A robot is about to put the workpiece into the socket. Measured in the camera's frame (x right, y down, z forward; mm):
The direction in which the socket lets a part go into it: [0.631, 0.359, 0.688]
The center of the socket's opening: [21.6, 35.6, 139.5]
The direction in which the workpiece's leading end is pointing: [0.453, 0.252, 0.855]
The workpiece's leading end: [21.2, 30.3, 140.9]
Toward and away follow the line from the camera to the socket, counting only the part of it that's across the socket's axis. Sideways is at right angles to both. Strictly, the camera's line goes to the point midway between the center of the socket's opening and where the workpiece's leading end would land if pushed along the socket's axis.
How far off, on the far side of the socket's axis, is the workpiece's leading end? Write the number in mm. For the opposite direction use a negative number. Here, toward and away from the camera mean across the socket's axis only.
2
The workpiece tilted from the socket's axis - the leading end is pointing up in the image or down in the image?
up
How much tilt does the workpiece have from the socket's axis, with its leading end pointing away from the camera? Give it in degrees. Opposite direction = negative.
14.9
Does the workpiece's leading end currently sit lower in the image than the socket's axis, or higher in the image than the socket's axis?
higher
